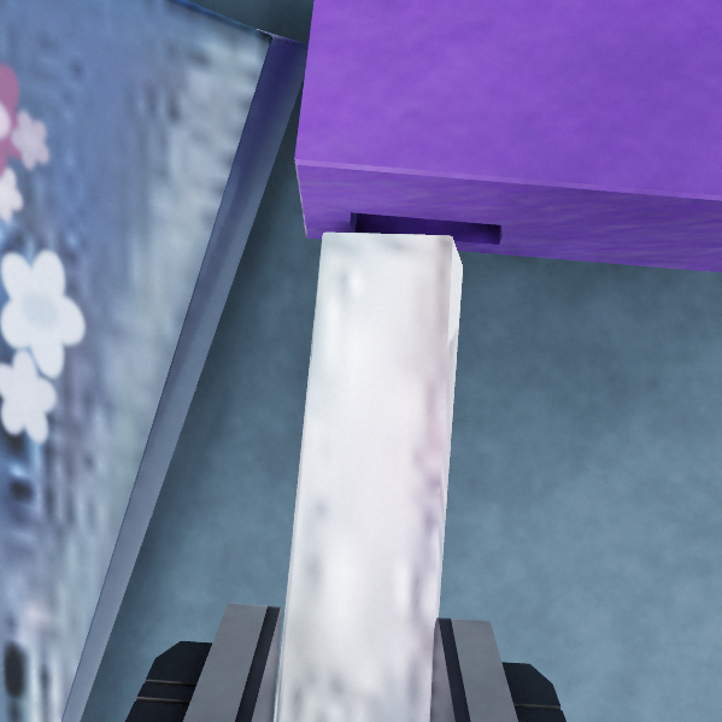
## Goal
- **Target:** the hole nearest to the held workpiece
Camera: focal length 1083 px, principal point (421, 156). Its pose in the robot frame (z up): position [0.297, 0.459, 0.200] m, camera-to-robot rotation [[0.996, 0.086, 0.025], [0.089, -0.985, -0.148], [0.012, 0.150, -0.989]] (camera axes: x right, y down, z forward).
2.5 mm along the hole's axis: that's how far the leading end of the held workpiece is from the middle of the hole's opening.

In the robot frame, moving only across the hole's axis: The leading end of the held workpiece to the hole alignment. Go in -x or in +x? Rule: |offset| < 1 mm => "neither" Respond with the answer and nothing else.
+x
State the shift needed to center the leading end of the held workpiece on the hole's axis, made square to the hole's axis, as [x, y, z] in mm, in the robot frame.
[5.1, -0.3, -0.5]
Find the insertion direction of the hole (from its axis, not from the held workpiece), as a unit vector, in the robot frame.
[0.00, 0.86, -0.51]
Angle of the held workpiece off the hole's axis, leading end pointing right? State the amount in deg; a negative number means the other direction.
0
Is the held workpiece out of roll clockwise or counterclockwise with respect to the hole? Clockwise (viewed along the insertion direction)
counterclockwise
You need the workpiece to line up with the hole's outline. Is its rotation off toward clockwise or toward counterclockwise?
It's off toward counterclockwise.
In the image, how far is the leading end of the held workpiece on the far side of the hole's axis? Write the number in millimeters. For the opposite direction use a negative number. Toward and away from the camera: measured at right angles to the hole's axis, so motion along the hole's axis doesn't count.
-1
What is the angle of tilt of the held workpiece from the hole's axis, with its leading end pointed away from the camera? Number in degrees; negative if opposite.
1
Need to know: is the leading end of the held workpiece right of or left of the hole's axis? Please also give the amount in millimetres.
left, 5 mm
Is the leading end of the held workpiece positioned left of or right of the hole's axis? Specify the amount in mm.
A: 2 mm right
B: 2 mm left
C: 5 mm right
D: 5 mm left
D
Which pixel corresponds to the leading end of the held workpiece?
(392, 240)
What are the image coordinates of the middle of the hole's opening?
(426, 229)
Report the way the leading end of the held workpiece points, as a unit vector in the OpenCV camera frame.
[0.07, -0.91, 0.40]
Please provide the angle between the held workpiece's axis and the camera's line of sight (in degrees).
71°
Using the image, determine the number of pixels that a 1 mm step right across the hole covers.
6.5
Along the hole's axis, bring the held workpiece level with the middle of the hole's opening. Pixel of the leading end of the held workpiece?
(393, 225)
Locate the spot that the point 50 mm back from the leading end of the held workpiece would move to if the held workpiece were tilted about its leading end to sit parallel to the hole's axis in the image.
(362, 593)
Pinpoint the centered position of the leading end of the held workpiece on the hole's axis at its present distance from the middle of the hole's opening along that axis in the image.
(425, 244)
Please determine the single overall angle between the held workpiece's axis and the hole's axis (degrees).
1°
